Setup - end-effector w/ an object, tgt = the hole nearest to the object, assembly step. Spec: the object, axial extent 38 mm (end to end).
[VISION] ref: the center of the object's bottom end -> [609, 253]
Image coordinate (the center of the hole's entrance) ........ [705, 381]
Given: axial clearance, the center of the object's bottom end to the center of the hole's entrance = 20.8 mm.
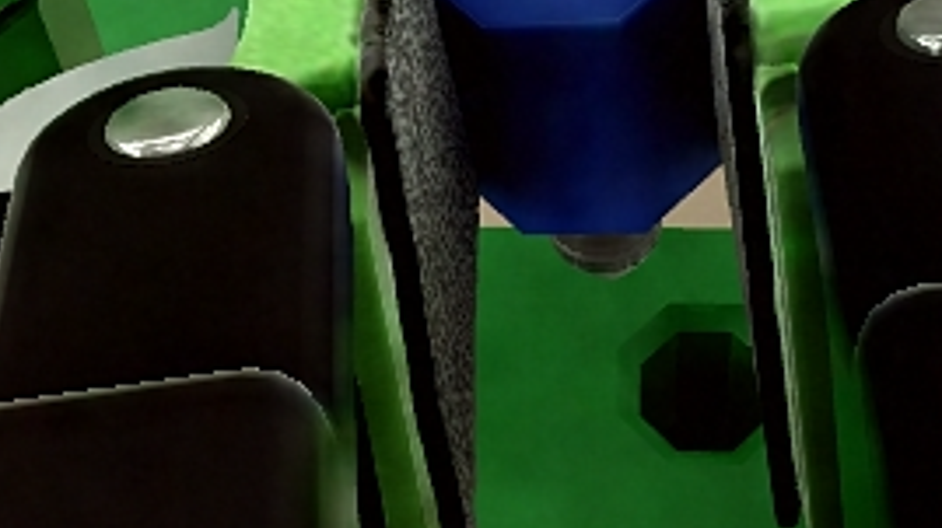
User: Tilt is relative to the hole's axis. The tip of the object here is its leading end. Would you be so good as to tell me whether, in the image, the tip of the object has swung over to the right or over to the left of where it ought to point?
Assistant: It has swung 3° over to the right.

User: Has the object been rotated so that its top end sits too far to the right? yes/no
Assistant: no

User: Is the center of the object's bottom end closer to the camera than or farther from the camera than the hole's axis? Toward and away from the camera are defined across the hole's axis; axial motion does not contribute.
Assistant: closer

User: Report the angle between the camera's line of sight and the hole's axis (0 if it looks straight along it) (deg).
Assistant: 24°

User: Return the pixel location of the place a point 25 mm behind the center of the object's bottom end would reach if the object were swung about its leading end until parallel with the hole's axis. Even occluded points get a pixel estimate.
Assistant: [603, 39]

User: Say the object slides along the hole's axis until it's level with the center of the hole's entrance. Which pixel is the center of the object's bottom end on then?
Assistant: [613, 390]

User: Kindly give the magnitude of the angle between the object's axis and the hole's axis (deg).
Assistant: 3°
